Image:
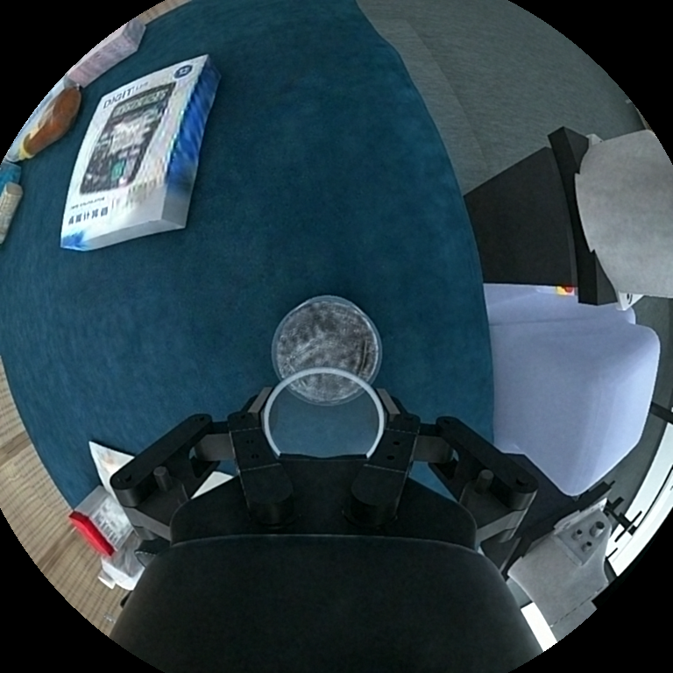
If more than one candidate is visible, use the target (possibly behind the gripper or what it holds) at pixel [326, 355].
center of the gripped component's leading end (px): [324, 420]
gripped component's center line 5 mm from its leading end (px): [323, 424]
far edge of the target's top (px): [323, 406]
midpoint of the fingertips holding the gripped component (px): [324, 405]
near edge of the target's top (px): [330, 298]
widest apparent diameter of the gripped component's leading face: 115 px
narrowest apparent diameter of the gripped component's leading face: 103 px
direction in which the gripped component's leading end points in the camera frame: [-0.03, -0.11, 0.99]
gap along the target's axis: 11.4 mm
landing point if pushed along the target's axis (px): [324, 410]
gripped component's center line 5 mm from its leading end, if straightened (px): [323, 425]
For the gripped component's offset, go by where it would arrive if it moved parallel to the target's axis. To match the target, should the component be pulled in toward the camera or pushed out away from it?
Pulled in
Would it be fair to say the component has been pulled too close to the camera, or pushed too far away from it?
pushed
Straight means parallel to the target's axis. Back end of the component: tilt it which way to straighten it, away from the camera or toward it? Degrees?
Away from the camera, 5°
